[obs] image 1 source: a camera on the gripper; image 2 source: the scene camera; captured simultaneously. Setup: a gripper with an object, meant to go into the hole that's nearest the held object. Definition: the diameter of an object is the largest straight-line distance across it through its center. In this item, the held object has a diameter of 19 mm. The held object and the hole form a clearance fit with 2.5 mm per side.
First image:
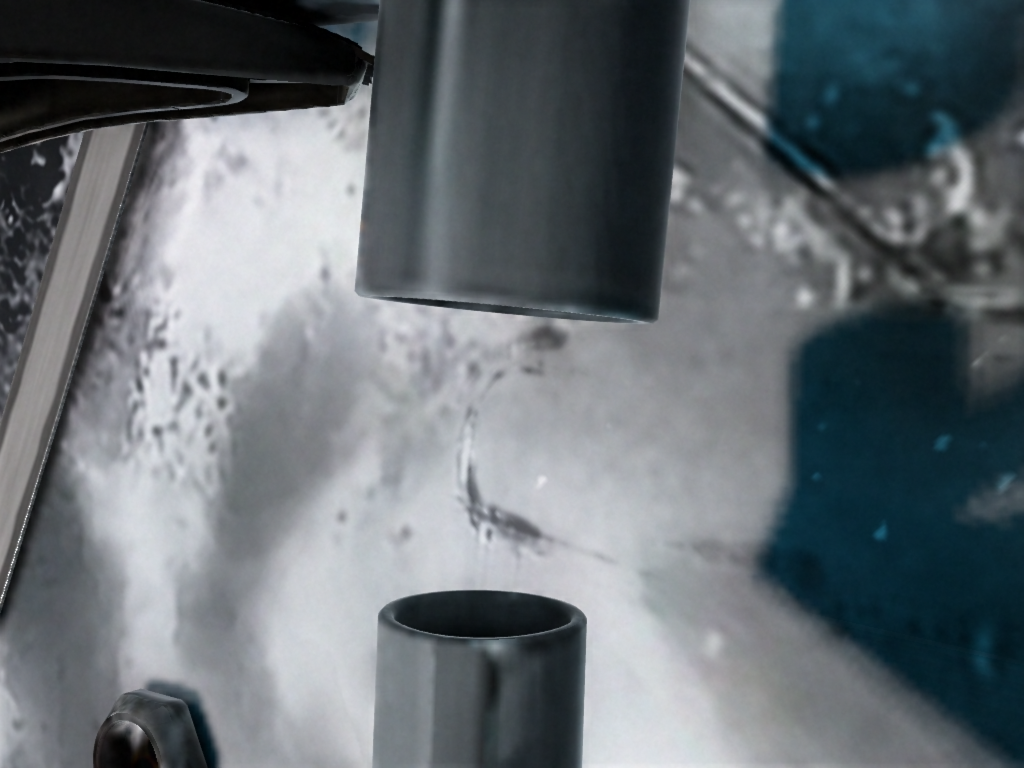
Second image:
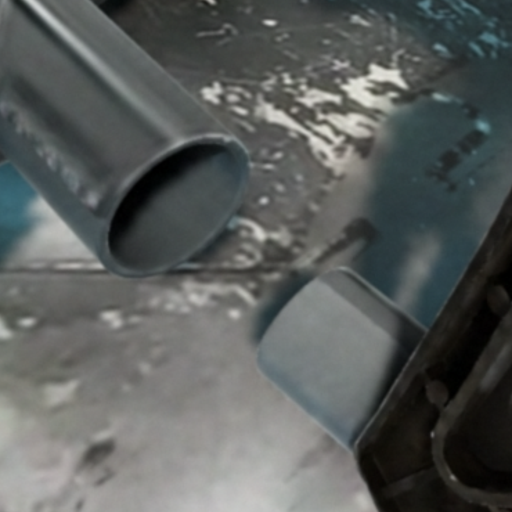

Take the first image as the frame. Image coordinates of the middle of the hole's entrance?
[506, 309]
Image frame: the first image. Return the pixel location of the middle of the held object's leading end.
[483, 608]
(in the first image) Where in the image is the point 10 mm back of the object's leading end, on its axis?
[479, 718]
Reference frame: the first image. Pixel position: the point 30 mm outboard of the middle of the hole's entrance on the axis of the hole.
[474, 629]
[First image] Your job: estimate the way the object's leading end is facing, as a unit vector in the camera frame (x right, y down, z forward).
[0.03, -1.00, 0.02]
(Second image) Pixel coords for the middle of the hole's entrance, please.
[179, 209]
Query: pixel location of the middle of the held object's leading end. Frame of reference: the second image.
[303, 318]
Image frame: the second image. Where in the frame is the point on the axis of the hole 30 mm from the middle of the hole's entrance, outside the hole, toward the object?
[307, 341]
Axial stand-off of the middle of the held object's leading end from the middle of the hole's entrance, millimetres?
27.4 mm
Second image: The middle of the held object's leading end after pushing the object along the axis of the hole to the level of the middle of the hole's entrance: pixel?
[186, 199]
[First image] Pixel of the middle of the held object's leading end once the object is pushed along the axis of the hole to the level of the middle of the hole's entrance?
[512, 309]
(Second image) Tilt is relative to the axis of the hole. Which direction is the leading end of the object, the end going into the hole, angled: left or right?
left
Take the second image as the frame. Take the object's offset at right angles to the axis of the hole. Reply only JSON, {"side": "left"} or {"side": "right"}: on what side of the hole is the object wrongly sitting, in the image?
{"side": "right"}
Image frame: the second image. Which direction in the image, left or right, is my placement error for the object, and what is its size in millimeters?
Right, 1.9 mm
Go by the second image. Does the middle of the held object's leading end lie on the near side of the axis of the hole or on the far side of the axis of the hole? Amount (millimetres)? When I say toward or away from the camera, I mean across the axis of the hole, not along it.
near side, 0.6 mm
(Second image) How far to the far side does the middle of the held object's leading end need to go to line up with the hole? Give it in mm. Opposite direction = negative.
0.6
